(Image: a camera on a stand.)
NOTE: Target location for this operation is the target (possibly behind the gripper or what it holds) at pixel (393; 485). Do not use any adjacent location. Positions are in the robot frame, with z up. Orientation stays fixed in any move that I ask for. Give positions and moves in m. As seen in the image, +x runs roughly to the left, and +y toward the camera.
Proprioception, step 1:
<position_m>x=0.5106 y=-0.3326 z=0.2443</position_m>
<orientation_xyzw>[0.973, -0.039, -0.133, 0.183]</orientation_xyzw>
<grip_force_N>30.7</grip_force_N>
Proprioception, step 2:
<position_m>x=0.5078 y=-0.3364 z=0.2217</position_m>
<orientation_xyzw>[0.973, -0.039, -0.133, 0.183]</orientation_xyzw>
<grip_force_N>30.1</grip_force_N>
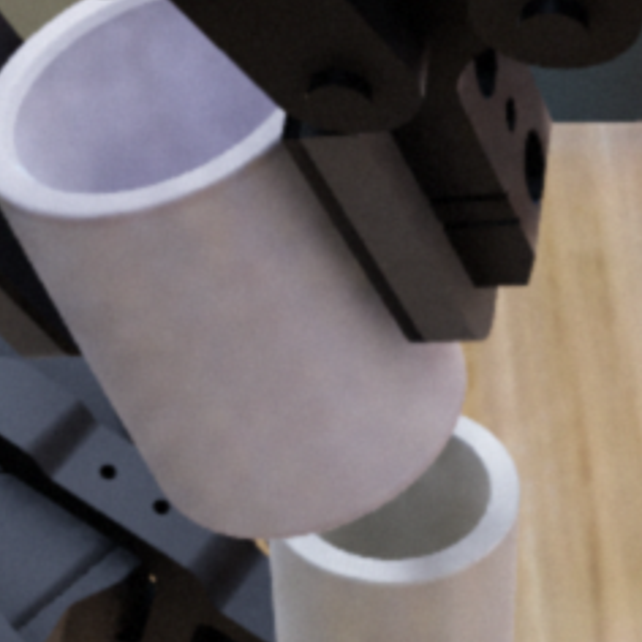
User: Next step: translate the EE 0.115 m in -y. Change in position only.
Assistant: x=0.0000 y=-0.1150 z=0.0000
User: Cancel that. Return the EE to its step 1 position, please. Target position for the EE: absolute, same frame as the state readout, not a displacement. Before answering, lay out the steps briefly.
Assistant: Now at x=0.5078 y=-0.3364 z=0.2217
Move by x=0.0028 y=0.0038 z=0.0226
x: 0.5078 + 0.0028 = 0.5106
y: -0.3364 + 0.0038 = -0.3326
z: 0.2217 + 0.0226 = 0.2443
Final answer: x=0.5106 y=-0.3326 z=0.2443
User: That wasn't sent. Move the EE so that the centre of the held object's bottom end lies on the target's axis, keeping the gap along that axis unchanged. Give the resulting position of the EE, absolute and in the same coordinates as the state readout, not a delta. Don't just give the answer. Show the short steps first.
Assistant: Now at x=0.5078 y=-0.3364 z=0.2217
Move by x=-0.0088 y=0.0007 z=0.0000
x: 0.5078 - 0.0088 = 0.4990
y: -0.3364 + 0.0007 = -0.3357
z: 0.2217 + 0.0000 = 0.2217
Final answer: x=0.4990 y=-0.3357 z=0.2217
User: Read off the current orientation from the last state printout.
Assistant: [0.973, -0.039, -0.133, 0.183]
